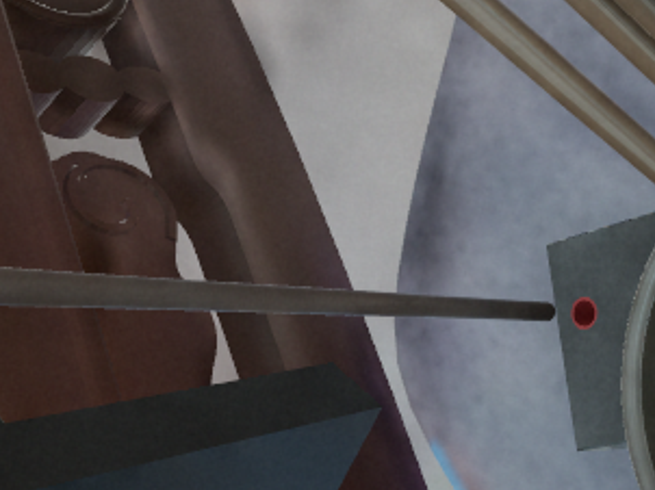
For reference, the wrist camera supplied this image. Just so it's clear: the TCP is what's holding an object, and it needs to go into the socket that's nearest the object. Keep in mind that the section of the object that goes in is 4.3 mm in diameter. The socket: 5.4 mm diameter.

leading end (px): (549, 311)
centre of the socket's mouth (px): (584, 313)
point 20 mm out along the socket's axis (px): (522, 309)
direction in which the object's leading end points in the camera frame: [0.72, 0.07, 0.70]
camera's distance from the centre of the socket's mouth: 30.1 cm
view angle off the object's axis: 38°
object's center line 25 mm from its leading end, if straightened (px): (468, 307)
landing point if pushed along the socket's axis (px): (573, 313)

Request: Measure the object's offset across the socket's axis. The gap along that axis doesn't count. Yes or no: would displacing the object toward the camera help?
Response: Yes

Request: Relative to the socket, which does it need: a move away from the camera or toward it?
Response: toward

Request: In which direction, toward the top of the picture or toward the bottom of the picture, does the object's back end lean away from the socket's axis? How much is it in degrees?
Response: 0°
